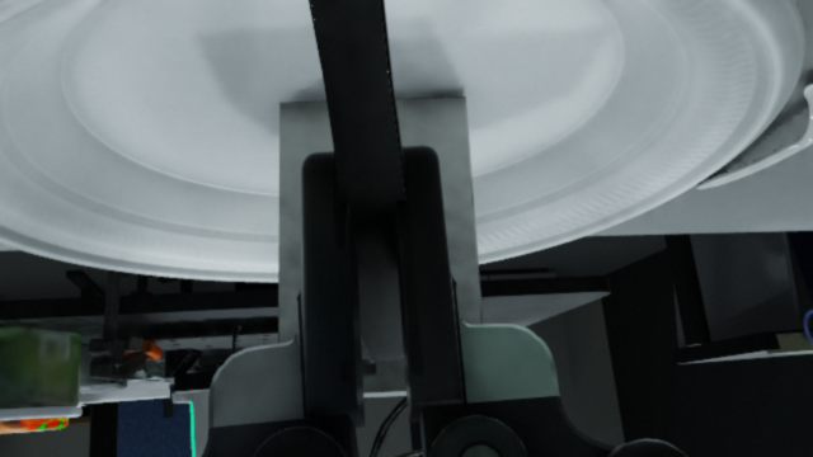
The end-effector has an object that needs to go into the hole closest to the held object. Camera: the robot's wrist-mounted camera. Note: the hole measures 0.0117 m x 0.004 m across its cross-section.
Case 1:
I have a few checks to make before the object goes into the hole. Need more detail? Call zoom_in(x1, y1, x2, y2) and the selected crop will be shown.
zoom_in(290, 270, 470, 450)
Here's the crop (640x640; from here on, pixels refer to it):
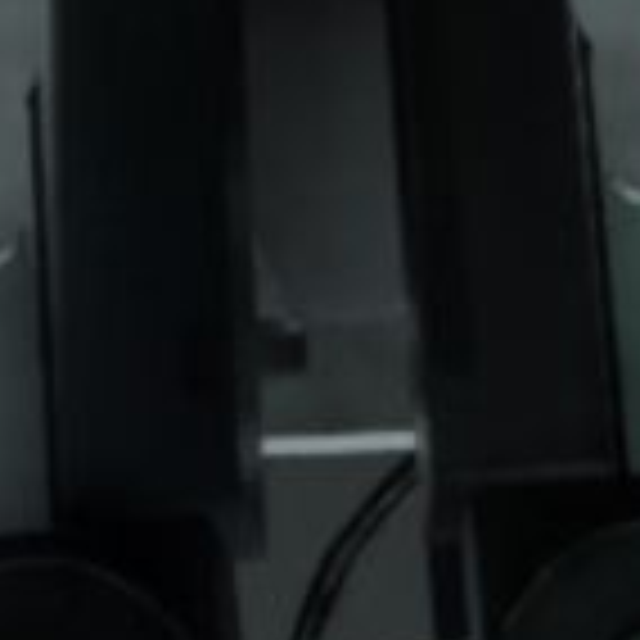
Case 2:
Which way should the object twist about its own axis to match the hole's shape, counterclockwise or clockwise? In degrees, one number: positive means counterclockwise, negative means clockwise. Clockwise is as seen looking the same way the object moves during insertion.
0.6
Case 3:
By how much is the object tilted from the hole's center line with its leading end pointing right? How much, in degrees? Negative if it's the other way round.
2.5
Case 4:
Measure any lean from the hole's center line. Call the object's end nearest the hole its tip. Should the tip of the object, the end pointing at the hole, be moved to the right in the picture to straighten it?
No
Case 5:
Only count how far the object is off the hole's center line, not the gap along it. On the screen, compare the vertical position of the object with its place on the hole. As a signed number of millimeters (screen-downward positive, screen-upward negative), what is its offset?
-1 mm
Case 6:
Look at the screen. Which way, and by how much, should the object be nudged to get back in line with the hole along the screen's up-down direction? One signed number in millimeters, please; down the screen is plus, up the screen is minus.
+1 mm
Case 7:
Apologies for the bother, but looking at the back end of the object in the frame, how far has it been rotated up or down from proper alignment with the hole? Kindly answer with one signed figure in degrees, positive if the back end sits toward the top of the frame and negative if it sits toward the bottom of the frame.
+14.8°
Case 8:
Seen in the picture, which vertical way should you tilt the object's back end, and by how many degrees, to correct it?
Down, 14.8°
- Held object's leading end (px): x=345, y=310
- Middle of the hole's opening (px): x=224, y=349
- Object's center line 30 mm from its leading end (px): x=319, y=113
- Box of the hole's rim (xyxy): [141, 316, 307, 381]
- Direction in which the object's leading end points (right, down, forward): [0.02, 0.51, 0.86]
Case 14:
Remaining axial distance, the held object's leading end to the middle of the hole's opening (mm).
Unclear when looking along the axis: about 17 to 35 mm. A side view would settle it.
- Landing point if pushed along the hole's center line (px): x=346, y=334
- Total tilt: 15.0°
